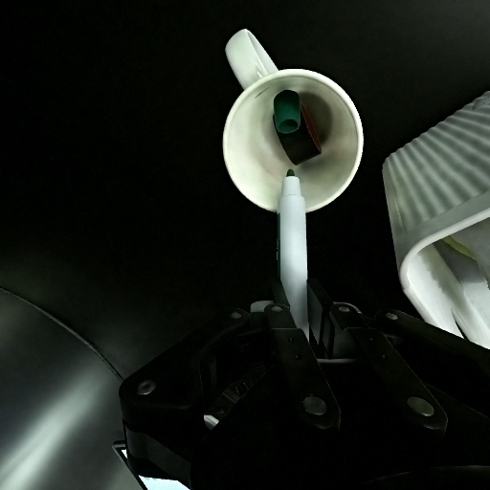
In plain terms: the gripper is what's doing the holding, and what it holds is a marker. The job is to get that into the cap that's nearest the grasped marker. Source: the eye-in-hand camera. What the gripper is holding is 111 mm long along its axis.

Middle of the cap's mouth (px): (288, 126)
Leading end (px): (290, 169)
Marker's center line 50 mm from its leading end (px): (291, 243)
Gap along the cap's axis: 35.1 mm
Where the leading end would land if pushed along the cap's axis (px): (289, 125)
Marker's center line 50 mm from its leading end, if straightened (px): (292, 242)
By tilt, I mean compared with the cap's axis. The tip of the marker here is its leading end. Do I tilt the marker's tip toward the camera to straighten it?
No.
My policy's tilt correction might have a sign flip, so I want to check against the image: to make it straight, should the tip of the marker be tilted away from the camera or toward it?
The tip should be tilted away from the camera.
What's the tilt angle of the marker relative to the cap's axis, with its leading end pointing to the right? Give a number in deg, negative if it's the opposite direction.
0.7
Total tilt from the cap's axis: 3.9°
